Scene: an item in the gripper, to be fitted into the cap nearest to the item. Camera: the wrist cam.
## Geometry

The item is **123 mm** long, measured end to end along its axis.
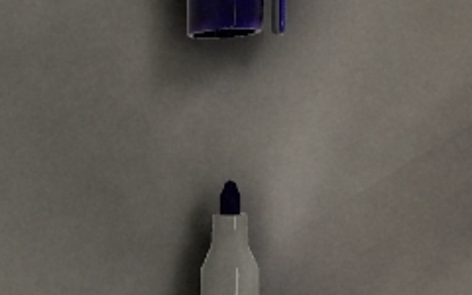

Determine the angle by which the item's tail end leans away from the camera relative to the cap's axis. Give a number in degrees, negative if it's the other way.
-1.1
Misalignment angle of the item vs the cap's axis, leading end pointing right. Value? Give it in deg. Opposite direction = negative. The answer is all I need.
-0.6
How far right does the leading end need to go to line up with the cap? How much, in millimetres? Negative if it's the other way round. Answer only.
-1.8
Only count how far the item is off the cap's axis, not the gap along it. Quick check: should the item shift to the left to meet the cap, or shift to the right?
It should shift to the left.
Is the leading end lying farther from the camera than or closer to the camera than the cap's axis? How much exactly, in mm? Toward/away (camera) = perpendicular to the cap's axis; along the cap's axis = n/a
Can't tell exactly from this view: somewhere between 5.0 mm closer and 8.0 mm farther. A closer look or another angle would help.
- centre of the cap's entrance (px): (224, 33)
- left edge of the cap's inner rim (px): (192, 35)
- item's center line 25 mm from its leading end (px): (229, 292)
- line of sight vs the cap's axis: 82.6°
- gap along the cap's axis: 30.6 mm
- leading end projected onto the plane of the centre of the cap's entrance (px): (233, 32)
